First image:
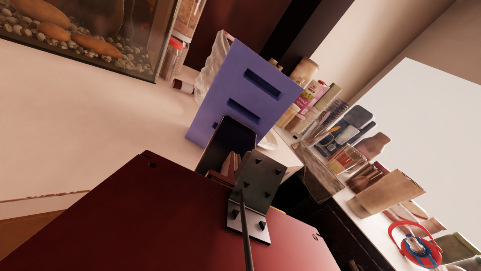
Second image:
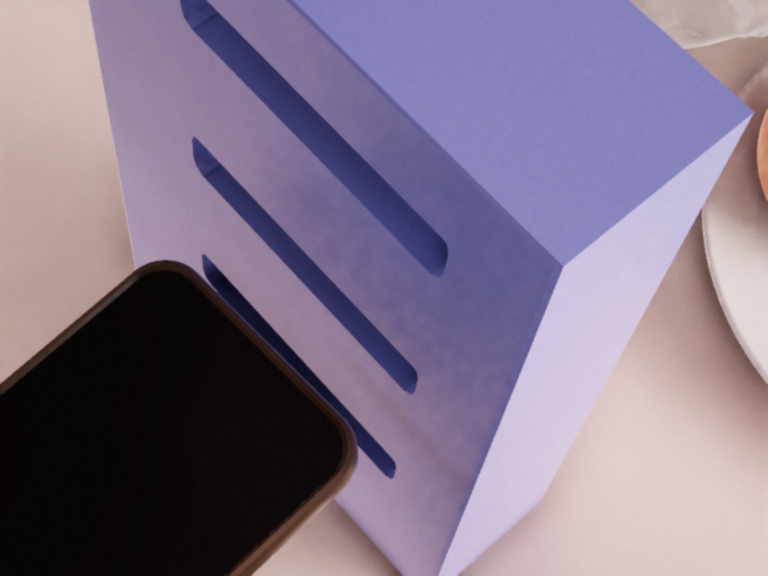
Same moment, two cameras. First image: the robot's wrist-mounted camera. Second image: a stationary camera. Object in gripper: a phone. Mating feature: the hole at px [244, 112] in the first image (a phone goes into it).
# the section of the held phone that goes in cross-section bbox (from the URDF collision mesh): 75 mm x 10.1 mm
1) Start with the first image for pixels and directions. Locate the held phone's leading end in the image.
x=240, y=124
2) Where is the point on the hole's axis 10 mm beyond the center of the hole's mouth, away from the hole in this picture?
x=244, y=113
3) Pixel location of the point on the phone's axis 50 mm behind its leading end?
x=235, y=139
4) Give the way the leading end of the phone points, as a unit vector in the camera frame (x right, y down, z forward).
[0.14, -0.56, 0.82]
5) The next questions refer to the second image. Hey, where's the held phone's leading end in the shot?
x=270, y=347
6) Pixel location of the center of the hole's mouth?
x=300, y=264
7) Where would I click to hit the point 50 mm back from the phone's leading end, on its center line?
x=113, y=487
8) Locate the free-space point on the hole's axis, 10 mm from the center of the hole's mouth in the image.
x=267, y=289
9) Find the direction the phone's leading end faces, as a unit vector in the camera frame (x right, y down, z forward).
[0.72, -0.65, 0.27]
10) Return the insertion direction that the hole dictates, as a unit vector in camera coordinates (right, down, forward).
[0.74, -0.57, 0.34]
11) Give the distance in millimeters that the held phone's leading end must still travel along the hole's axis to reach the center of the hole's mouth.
13.0 mm
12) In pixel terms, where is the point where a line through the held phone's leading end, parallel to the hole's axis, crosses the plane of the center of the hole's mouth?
x=310, y=316
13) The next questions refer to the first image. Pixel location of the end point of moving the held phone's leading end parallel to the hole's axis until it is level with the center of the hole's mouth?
x=240, y=121
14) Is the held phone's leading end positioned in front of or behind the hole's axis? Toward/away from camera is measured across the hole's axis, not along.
Behind
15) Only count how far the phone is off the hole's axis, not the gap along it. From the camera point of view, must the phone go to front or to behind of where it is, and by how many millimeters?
To front, 21.8 mm
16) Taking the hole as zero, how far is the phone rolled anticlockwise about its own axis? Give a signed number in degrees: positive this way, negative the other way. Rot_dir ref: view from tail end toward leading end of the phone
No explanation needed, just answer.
+0.4
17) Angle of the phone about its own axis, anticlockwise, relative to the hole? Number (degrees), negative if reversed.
+0.4
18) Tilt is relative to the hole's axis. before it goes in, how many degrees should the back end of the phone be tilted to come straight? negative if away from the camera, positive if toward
+6.0°
